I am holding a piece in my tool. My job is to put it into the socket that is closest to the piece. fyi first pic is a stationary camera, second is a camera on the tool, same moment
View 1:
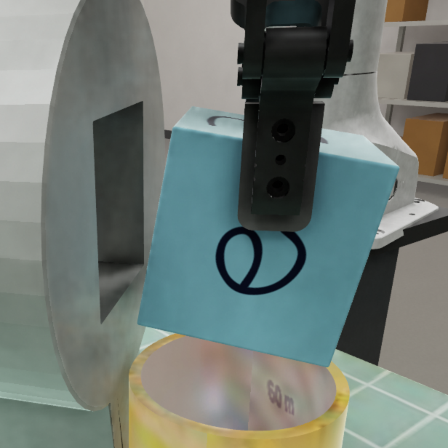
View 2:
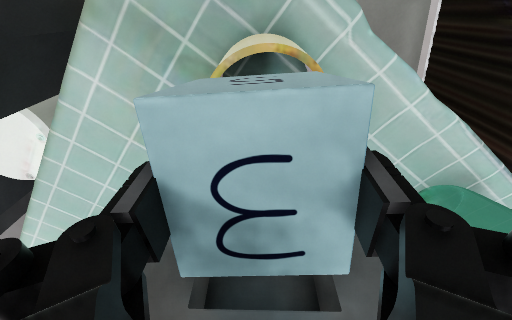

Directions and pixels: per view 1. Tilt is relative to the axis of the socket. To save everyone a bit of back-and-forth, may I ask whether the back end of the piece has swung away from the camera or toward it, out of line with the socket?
Away

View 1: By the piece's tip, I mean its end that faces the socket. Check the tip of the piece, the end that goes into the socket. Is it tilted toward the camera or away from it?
Toward the camera

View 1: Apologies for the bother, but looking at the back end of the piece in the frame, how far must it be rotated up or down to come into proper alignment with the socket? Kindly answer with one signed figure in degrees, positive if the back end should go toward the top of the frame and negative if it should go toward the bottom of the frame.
+8°

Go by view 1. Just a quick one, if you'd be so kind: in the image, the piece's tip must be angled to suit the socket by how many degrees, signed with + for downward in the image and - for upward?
+8°

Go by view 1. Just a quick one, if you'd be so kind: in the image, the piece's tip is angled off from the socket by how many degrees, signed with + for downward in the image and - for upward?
-8°
